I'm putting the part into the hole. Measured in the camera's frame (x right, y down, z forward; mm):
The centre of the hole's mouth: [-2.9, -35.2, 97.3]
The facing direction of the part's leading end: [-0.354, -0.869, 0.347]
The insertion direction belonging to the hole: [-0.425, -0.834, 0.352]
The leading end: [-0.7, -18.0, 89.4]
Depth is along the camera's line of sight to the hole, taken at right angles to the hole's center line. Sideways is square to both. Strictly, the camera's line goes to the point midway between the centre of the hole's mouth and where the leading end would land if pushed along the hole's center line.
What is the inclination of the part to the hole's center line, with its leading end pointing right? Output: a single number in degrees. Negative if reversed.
5
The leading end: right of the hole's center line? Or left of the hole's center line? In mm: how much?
Left, 6 mm
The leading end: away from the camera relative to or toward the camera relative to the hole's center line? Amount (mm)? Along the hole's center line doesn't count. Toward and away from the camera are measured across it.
Toward, 2 mm
